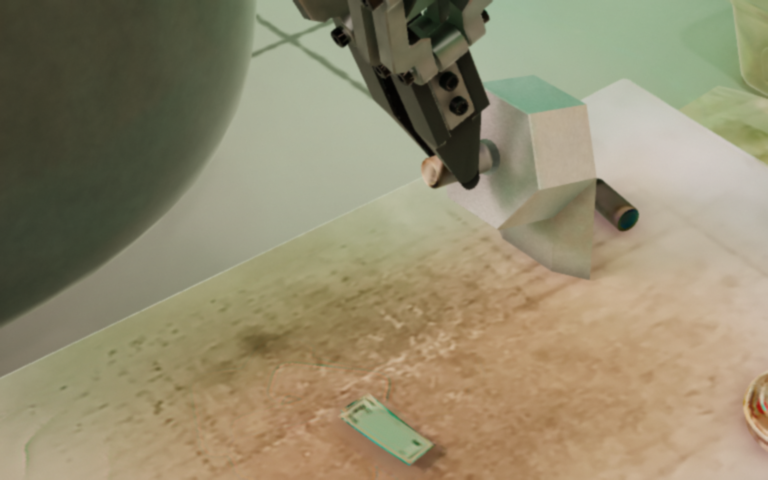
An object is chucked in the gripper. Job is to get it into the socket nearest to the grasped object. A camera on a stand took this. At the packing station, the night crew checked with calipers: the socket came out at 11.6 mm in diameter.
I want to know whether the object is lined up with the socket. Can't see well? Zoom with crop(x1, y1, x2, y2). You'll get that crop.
crop(420, 120, 550, 250)
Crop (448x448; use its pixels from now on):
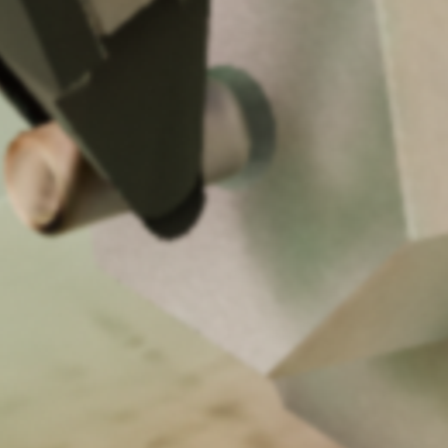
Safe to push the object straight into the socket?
No. Swing the object's back end 6° toward the top of the picture and 10° toward the viewer, pivoting on its leading end. Move the object 0.5 cm away from the viewer. Then slide it straight in.
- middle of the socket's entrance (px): [229, 128]
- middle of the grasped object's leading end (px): [218, 126]
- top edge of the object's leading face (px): [203, 74]
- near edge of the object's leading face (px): [249, 121]
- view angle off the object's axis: 55°
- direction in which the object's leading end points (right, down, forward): [0.81, -0.28, 0.52]
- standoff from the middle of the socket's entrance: 0.6 cm
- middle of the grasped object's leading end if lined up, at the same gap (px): [180, 137]
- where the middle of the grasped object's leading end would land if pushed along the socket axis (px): [267, 117]
